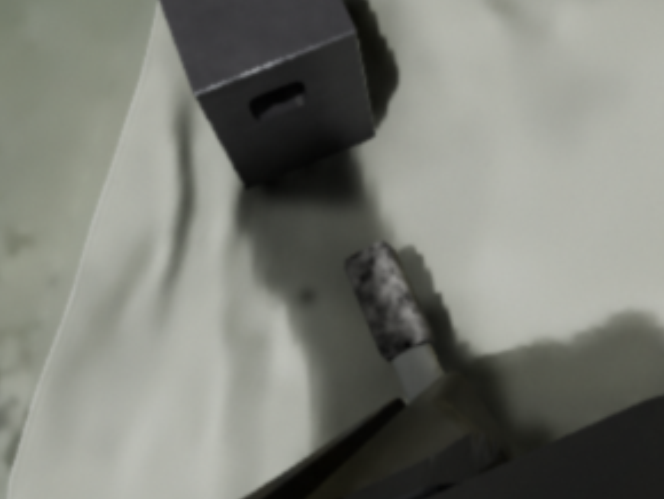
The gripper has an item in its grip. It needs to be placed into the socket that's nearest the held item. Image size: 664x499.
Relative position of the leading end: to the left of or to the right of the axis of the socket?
Right
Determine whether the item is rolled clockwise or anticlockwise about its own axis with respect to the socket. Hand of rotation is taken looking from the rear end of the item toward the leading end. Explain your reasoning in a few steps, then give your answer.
Across its leading end, its midline runs from x=345, y=262 to x=388, y=239
Matched to the socket, that would run from x=344, y=260 to x=389, y=241
So it's rolled about 14° anticlockwise
Answer: Anticlockwise
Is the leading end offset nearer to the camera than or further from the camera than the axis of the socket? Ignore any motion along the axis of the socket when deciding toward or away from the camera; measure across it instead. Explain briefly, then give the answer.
Leading end at x=366, y=251, socket at x=278, y=101
Gap along the axis ≈ 30.8 mm
Pushed straight in, it lands at x=306, y=109
Its miss has a component of 18.5 px further from the camera
Scale that way ≈ 2.75 px/mm
Offset = 18.5 / 2.75 = 6.7 mm
Answer: Further
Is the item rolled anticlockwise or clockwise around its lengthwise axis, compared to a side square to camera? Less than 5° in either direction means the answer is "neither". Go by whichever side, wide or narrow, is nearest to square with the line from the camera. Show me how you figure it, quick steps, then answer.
Across its leading end, its midline runs from x=345, y=262 to x=388, y=239
Square to the camera, that would run from x=344, y=260 to x=389, y=241
So it's rolled about 12° anticlockwise
Answer: Anticlockwise
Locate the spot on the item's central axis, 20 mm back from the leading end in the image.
x=411, y=355
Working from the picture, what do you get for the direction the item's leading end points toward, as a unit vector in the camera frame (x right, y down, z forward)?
[-0.36, -0.83, 0.41]
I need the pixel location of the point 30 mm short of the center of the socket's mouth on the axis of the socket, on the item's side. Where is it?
x=337, y=243
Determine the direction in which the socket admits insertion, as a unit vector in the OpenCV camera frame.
[-0.36, -0.84, 0.41]
